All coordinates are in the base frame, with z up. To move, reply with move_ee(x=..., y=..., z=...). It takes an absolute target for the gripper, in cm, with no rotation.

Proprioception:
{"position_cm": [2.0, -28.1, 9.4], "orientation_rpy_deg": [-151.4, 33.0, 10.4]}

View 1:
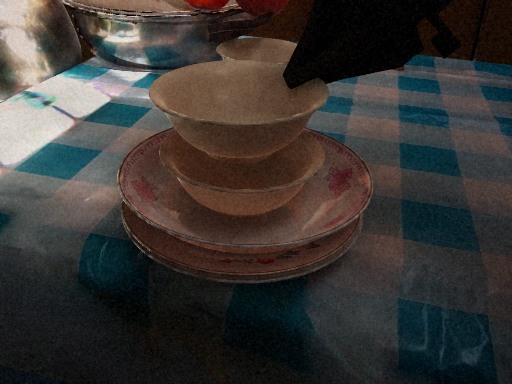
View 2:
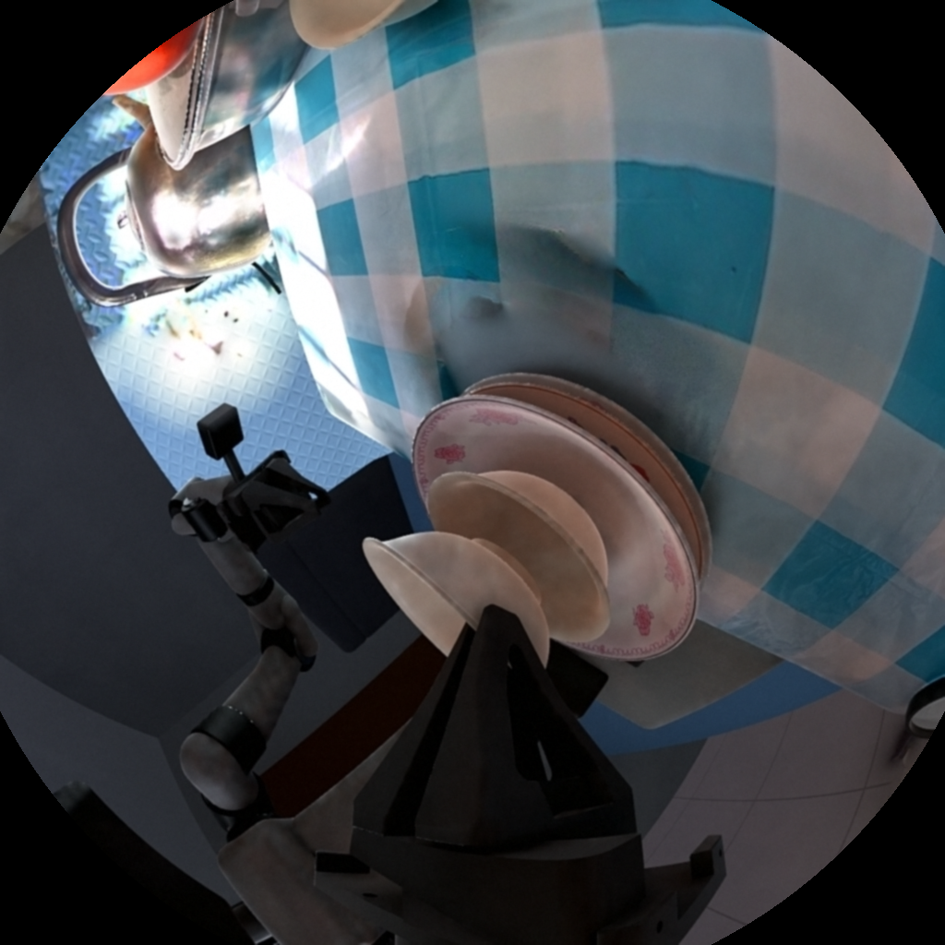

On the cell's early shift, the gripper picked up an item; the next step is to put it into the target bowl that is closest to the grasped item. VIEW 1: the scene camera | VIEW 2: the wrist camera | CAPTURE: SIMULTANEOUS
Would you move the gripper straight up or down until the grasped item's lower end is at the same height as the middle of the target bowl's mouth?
move_ee(x=2.0, y=-28.1, z=9.1)
